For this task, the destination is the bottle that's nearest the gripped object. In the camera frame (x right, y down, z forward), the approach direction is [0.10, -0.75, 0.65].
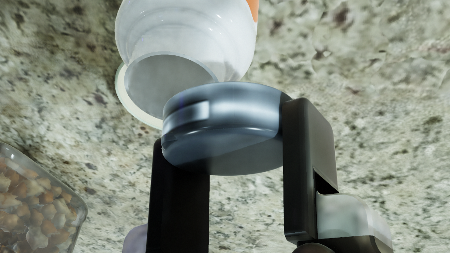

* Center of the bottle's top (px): (172,90)
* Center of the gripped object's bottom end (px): (230,113)
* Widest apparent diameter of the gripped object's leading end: 133 px
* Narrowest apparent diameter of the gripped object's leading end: 57 px
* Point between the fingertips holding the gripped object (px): (239,129)
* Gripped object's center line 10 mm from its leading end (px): (230,143)
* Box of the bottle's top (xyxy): [124, 51, 221, 122]
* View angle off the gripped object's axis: 65°
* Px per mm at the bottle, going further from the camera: 2.2
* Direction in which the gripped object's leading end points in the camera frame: [-0.02, -0.92, 0.40]
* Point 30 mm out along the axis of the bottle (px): (153,165)
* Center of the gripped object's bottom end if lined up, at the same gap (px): (167,110)
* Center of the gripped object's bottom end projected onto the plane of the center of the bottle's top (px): (232,92)
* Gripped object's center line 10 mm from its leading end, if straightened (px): (226,138)
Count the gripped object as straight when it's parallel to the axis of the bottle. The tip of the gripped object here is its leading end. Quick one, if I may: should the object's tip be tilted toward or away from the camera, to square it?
Away
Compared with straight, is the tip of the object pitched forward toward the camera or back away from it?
The tip is pitched forward toward the camera.
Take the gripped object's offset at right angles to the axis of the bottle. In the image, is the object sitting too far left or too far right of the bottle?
Right
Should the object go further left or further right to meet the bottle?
left
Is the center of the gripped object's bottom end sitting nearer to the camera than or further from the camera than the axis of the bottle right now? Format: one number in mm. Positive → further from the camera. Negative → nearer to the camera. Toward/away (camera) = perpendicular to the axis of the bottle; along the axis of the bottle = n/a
-4.2
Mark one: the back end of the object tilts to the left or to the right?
right
